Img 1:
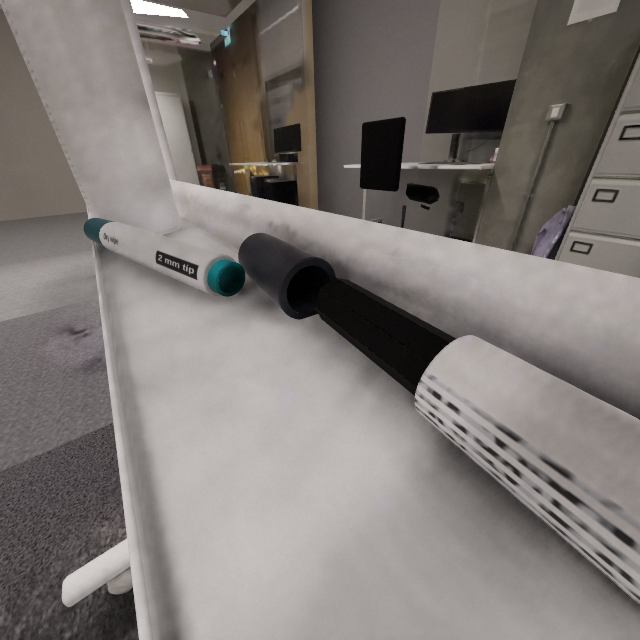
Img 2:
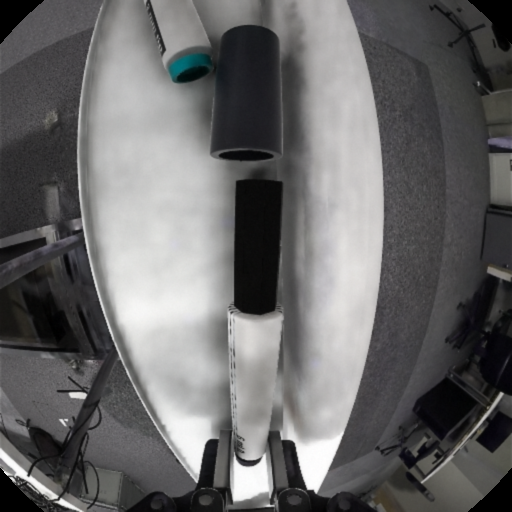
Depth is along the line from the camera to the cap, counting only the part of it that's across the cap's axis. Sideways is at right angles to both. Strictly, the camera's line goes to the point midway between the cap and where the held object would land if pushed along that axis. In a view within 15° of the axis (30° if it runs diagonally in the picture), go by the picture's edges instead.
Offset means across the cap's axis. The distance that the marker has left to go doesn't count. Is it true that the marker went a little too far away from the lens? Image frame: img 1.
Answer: Yes
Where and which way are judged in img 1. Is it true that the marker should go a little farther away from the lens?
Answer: No
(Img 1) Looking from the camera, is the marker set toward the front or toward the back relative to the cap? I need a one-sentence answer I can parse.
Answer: It is set toward the back.
